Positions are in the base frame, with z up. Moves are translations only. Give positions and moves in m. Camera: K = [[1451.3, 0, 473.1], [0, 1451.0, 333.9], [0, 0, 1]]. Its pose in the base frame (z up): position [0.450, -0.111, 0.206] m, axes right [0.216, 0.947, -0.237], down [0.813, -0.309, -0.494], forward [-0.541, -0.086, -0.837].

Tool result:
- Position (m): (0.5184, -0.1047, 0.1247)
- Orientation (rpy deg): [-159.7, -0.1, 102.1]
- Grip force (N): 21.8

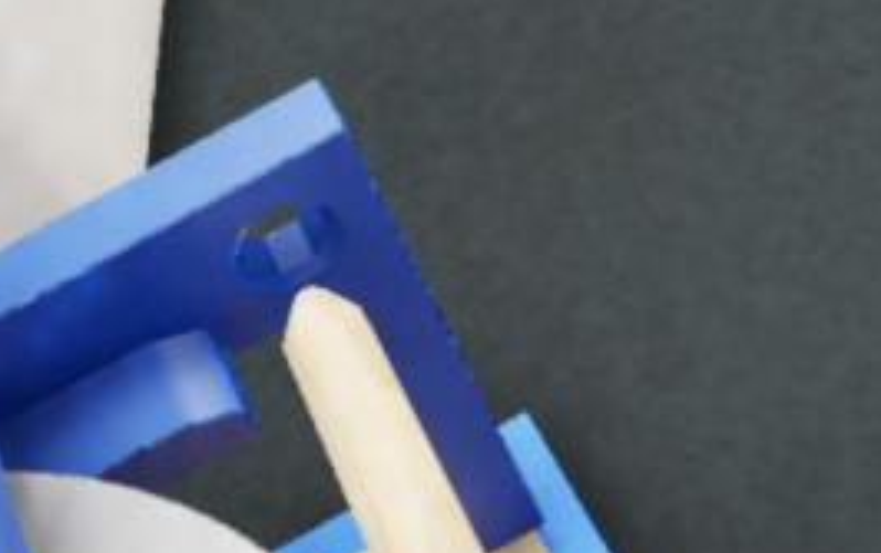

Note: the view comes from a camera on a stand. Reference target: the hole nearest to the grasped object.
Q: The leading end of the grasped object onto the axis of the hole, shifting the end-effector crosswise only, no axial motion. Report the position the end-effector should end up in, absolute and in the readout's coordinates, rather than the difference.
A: (0.5183, -0.1045, 0.1230)

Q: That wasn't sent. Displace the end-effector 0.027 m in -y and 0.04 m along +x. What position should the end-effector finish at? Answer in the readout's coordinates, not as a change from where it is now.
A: (0.5584, -0.1317, 0.1247)
